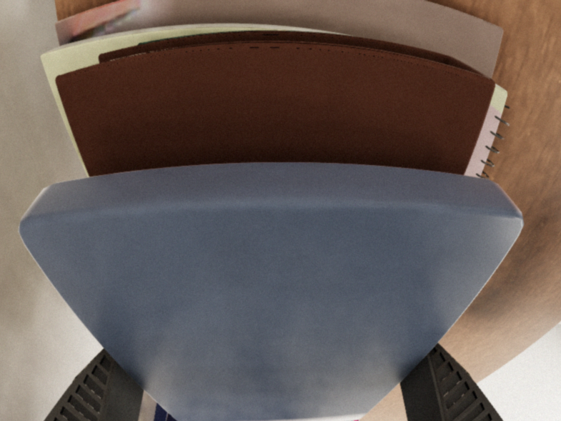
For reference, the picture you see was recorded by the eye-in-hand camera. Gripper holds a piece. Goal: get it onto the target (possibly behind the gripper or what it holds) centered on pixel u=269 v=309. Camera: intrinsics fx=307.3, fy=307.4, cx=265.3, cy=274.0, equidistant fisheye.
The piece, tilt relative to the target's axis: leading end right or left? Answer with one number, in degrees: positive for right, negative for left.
-6

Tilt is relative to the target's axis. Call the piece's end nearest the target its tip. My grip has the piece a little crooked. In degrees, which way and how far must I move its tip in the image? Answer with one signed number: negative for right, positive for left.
-6°

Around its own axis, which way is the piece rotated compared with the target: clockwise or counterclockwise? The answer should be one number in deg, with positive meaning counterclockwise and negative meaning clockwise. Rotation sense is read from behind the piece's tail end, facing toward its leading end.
-1

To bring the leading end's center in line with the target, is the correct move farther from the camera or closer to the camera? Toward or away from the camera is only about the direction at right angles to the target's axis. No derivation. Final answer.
farther

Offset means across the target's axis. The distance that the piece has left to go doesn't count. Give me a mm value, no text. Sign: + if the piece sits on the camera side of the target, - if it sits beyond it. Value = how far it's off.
3.7

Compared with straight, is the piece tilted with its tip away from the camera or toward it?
It's tilted with its tip away from the camera.

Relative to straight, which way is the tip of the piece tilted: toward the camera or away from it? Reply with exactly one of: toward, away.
away

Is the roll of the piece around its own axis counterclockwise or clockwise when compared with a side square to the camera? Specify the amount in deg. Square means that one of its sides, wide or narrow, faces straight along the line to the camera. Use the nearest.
clockwise, 2°

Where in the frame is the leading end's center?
(272, 350)

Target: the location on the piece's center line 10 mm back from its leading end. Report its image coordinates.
(273, 375)

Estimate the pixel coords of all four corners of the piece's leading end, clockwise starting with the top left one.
(37, 183), (503, 179), (357, 399), (182, 404)

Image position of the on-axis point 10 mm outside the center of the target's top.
(267, 330)

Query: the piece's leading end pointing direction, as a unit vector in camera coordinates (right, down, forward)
[-0.02, -0.76, 0.65]

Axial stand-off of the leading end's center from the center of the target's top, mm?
20.1 mm

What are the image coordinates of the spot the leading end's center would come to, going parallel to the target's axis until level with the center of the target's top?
(276, 304)

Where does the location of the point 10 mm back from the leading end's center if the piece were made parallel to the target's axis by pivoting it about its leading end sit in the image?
(270, 375)
